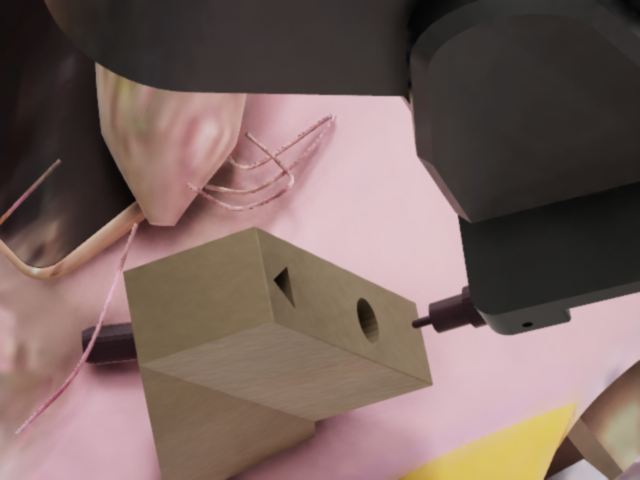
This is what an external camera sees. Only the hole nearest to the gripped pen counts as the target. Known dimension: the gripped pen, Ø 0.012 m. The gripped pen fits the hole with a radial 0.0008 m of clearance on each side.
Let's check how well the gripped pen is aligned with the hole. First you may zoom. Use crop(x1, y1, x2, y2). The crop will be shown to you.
crop(320, 250, 470, 400)
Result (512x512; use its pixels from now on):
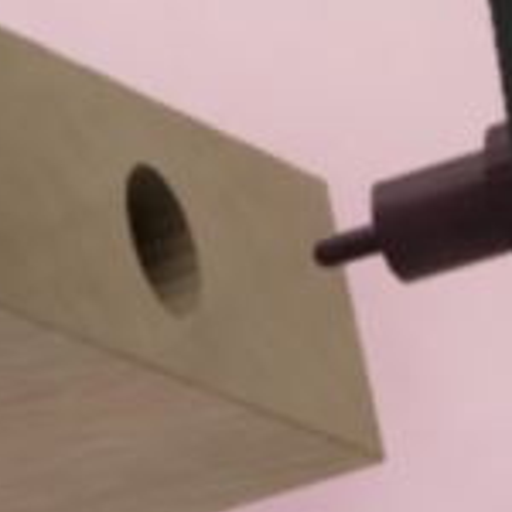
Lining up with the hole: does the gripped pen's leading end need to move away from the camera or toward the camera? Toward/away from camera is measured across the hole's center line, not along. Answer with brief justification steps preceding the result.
Leading end at x=313, y=257, hole at x=164, y=243
Gap along the axis ≈ 10.5 mm
Pushed straight in, it lands at x=198, y=294
Its miss has a component of 17.3 px away from the camera
Scale that way ≈ 4.26 px/mm
Offset = 17.3 / 4.26 = 4.1 mm
Answer: toward
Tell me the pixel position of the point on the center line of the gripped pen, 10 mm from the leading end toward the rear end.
x=425, y=223
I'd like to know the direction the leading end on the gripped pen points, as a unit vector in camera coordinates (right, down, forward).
[-0.88, 0.29, 0.36]
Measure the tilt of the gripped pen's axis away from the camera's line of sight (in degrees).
70
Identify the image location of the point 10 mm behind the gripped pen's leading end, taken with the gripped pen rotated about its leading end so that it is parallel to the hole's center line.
x=425, y=221
